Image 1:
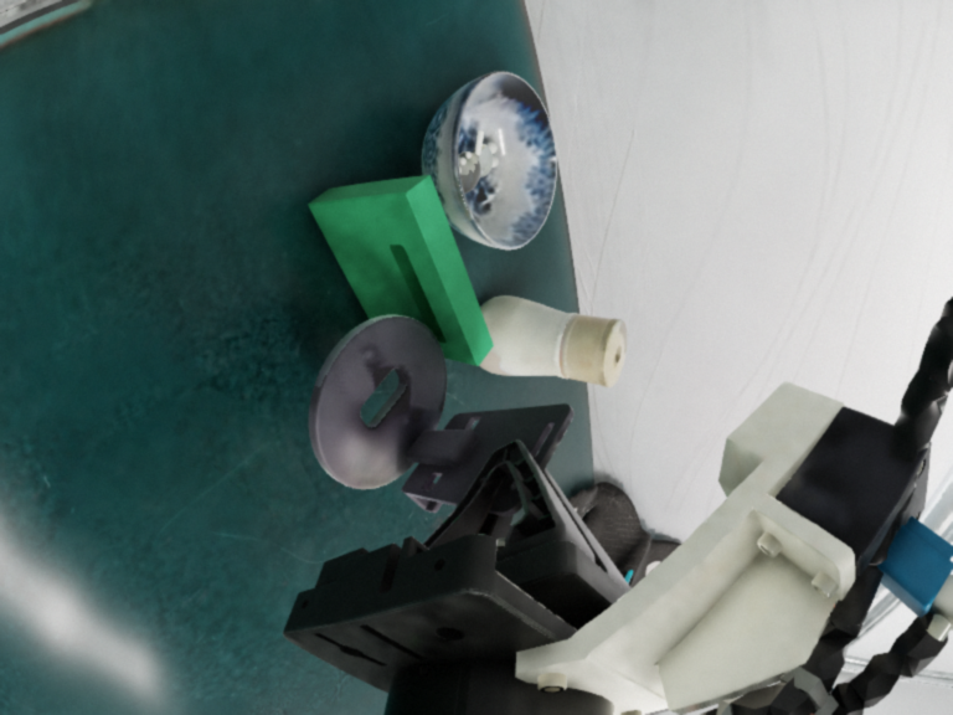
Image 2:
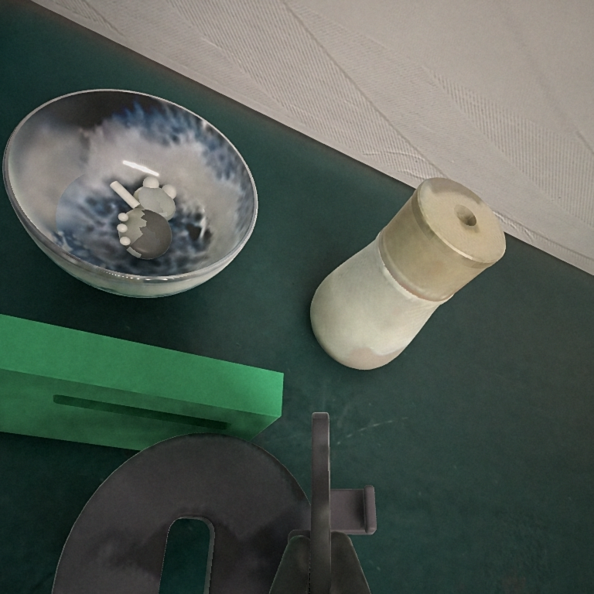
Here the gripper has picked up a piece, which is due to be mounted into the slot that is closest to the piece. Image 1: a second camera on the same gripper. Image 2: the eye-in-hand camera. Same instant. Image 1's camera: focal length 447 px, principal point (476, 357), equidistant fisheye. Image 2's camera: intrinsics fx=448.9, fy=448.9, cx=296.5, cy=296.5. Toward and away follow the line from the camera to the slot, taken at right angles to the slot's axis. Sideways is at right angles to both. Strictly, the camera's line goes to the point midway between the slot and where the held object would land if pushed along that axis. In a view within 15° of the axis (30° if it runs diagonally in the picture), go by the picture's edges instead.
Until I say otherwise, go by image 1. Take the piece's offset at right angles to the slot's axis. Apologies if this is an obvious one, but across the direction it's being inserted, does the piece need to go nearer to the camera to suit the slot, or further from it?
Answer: nearer
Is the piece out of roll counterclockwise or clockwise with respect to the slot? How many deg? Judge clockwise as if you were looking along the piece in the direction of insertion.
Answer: 1° clockwise
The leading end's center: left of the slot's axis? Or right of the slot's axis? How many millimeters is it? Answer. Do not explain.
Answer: 22 mm right
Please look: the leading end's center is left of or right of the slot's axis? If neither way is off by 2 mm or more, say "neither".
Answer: right
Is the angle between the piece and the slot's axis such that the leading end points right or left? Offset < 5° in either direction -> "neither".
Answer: neither
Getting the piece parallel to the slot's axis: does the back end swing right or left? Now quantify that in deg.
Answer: 0°
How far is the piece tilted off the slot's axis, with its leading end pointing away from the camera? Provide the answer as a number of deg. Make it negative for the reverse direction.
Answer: -1
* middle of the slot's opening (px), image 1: (419, 297)
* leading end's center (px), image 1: (436, 343)
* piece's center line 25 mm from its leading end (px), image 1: (408, 376)
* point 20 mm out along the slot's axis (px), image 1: (395, 322)
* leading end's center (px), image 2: (220, 434)
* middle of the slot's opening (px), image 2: (146, 413)
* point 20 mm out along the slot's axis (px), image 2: (133, 471)
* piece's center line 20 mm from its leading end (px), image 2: (213, 492)
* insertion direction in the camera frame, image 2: [0.03, -0.83, 0.56]
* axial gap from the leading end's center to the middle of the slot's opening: 4 mm
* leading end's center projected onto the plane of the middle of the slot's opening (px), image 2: (221, 424)
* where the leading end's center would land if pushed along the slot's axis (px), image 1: (440, 338)
